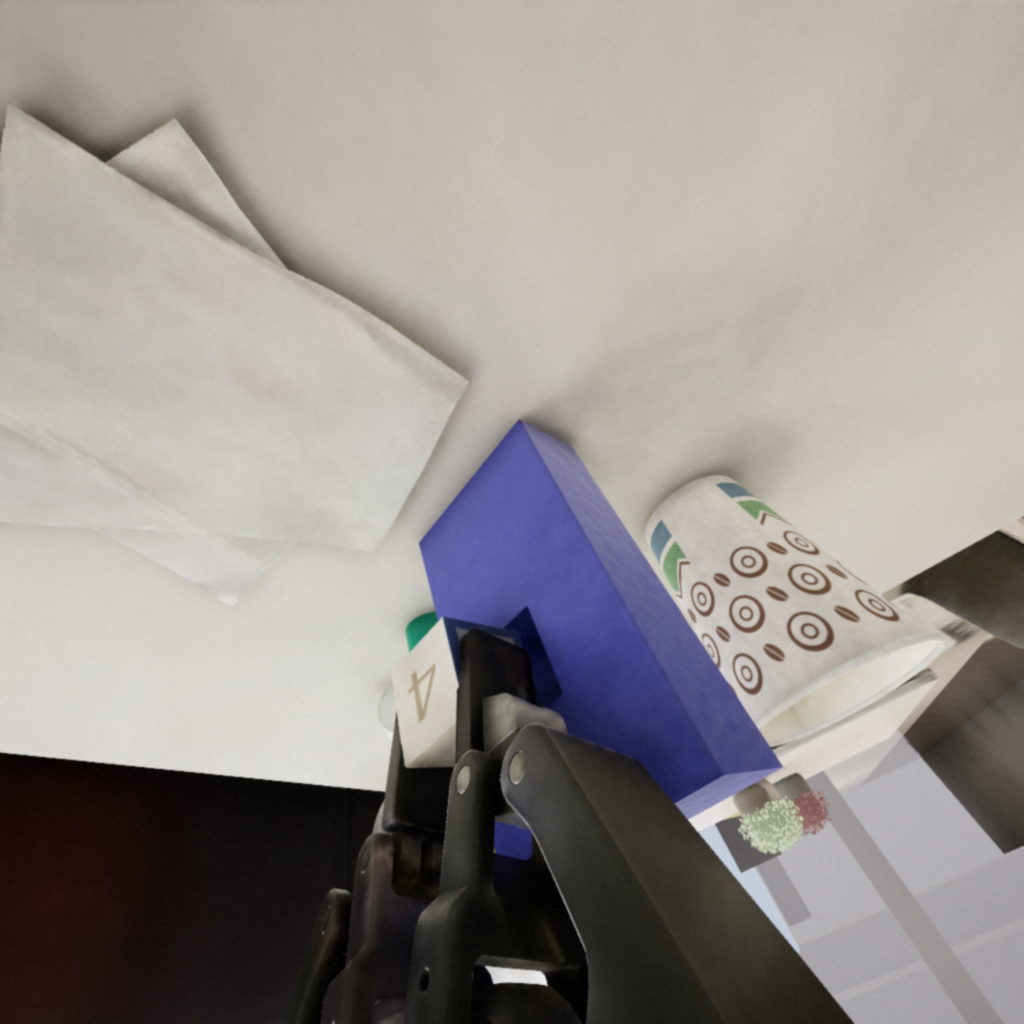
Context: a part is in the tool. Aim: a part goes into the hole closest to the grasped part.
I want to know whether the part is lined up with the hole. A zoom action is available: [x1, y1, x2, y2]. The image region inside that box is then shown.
[340, 540, 650, 850]
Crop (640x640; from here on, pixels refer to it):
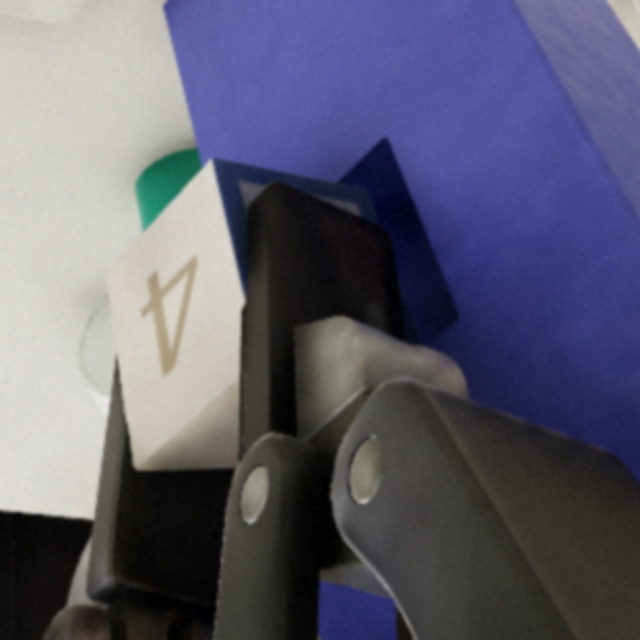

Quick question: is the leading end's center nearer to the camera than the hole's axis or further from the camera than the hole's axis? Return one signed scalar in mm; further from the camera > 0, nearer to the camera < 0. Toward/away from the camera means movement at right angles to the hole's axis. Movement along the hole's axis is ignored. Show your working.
Leading end at [337, 324], hole at [356, 276]
Gap along the axis ≈ 0.9 mm
Pushed straight in, it lands at [341, 324]
Its miss has a component of 12.2 px further from the camera
Scale that way ≈ 4.32 px/mm
Offset = 12.2 / 4.32 = 2.8 mm
Final answer: 2.8

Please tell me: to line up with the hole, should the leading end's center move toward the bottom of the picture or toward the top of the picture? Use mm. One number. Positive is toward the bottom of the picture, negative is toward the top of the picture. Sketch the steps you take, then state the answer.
Leading end at [337, 324], hole at [356, 276]
Gap along the axis ≈ 0.9 mm
Pushed straight in, it lands at [341, 324]
Its miss has a component of 49.2 px toward the bottom of the picture
Scale that way ≈ 6.81 px/mm
Offset = 49.2 / 6.81 = 7.2 mm
Final answer: -7.2

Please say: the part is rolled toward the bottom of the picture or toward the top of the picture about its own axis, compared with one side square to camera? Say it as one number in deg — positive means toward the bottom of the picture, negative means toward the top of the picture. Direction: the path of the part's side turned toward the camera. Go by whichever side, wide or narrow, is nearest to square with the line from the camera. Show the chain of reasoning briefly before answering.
Across its leading end, its midline runs from [311, 240] to [366, 420]
Square to the camera, that would run from [345, 224] to [328, 431]
So it's rolled about 33° toward the top of the picture
Final answer: -33

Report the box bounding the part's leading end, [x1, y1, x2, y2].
[260, 187, 432, 469]

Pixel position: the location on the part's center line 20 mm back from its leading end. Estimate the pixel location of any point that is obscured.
[232, 314]

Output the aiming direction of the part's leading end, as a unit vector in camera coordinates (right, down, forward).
[0.74, 0.30, 0.60]

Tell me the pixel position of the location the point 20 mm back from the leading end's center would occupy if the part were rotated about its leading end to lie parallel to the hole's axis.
[233, 318]
